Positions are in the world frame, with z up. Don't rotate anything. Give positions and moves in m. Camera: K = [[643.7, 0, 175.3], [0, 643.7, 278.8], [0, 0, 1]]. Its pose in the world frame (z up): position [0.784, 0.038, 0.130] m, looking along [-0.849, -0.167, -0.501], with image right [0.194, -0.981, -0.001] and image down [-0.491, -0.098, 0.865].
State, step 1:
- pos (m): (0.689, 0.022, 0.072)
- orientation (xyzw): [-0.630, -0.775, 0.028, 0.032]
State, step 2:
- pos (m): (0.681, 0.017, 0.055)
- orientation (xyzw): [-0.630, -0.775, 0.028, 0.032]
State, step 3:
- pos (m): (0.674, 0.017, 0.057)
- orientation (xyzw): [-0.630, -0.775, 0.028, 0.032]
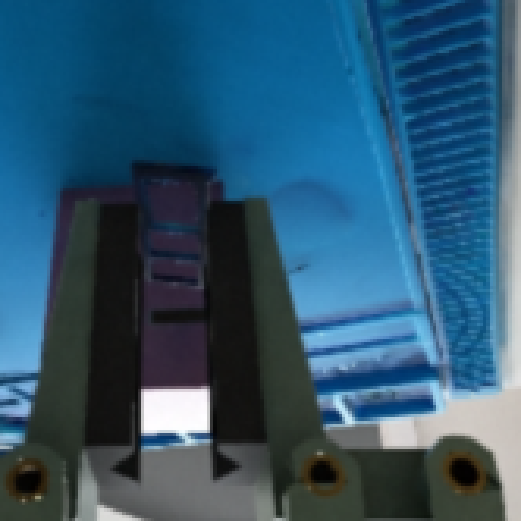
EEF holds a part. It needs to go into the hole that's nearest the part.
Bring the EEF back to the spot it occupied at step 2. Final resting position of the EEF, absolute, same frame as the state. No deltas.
(0.681, 0.017, 0.055)

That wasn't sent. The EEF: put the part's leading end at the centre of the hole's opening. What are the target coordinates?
(0.644, 0.009, 0.050)
